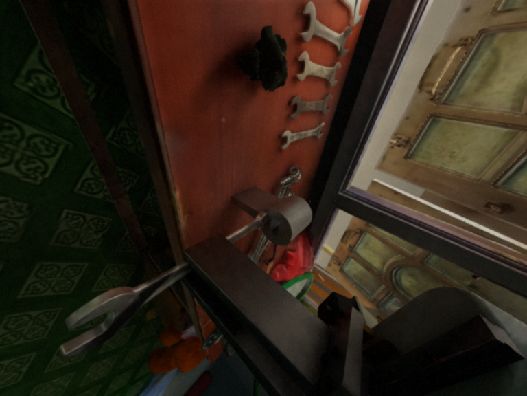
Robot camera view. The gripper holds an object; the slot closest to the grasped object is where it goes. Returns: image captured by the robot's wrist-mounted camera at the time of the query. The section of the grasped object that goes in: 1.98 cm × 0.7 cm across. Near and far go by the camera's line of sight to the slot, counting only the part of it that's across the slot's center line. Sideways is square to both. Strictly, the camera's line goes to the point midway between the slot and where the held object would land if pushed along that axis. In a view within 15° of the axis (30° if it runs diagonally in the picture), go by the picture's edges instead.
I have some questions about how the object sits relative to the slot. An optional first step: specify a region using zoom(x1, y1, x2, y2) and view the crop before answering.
zoom(210, 180, 310, 280)
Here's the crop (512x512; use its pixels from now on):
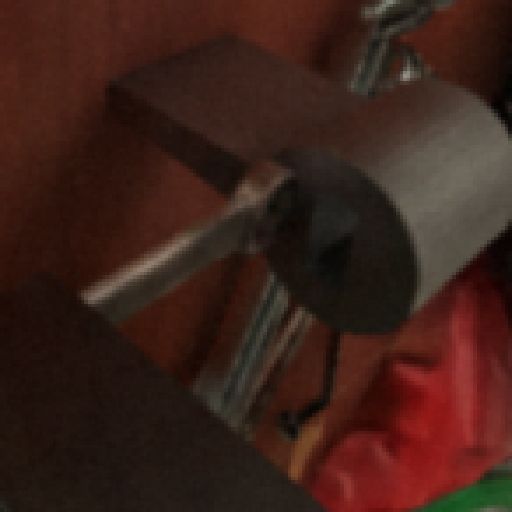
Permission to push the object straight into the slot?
No. Tilt the object's rear end 13° further from the camera, pivoting on its leading end. Turn it 2° anticlockwise, as seen from its rear end. Shift the object 14.2 mm toward the bottom of the picture and 1.4 mm nearer to the camera. Then guide it straight in.
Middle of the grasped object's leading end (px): (283, 193)
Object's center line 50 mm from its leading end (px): (137, 285)
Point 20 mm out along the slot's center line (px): (268, 287)
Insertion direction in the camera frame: [0.65, -0.32, 0.69]
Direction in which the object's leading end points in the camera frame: [0.51, -0.21, 0.83]
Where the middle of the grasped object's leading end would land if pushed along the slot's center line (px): (289, 190)
